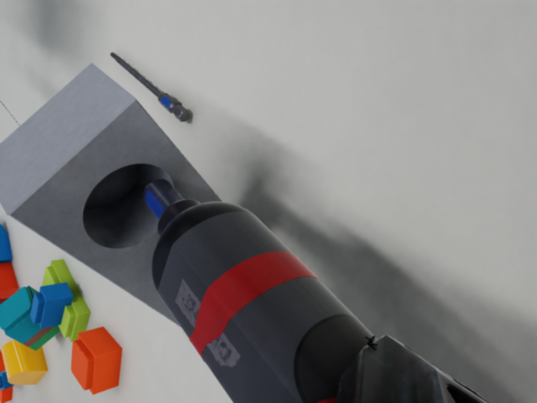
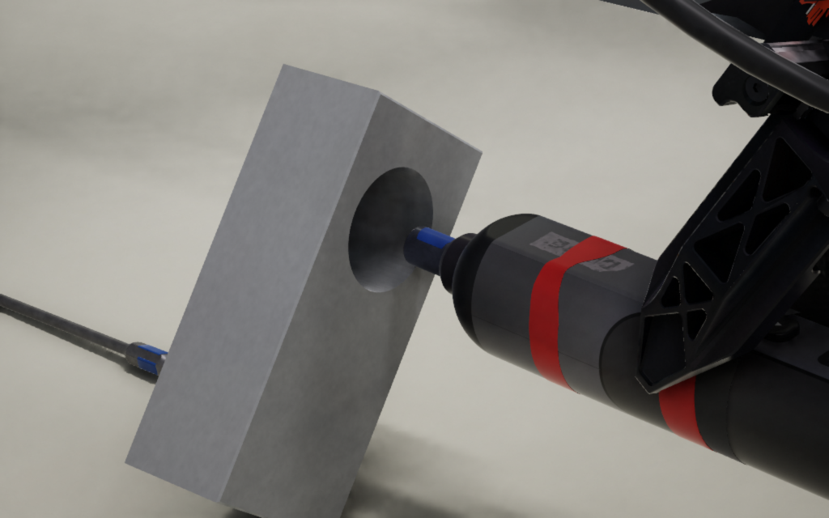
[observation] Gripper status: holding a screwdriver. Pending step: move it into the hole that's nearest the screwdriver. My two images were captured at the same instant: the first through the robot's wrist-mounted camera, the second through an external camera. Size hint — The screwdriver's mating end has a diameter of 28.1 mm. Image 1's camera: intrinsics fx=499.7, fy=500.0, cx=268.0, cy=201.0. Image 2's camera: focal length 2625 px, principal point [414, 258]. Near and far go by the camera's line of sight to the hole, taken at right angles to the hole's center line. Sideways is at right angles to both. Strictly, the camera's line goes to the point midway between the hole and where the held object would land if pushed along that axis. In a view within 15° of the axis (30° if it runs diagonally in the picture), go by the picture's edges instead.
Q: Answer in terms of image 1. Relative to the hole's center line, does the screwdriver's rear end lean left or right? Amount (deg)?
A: 3° left
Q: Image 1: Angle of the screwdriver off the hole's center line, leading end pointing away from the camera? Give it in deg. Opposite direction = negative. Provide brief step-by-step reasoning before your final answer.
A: Leading end at [156, 191]
50 mm back along its center line: [239, 291]
If it were straight, that would be at [243, 278]
The difference has a component of 6.6 px away from the camera
At about 2.07 px/mm, that's 6.6 / 2.07 = 3.2 mm
Its rear end leans asin(3.2 / 50) = 4° that way, so its leading end points toward the camera
Answer: -4
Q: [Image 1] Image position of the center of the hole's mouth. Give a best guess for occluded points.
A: [131, 207]
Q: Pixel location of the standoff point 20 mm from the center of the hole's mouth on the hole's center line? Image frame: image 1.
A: [160, 239]
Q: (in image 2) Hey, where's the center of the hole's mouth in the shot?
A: [391, 230]
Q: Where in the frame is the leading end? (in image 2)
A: [417, 244]
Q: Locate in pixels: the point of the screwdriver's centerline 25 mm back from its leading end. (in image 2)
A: [487, 273]
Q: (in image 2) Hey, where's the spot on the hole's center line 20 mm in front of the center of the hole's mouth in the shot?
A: [452, 249]
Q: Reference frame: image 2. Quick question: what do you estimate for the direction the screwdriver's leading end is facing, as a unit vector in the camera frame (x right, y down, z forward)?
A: [-0.70, -0.29, 0.65]
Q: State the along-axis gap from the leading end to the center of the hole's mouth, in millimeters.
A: 2.0
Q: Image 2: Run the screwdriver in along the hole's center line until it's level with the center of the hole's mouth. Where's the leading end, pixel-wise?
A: [411, 242]
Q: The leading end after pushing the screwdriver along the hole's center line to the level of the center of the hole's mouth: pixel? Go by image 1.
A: [153, 188]
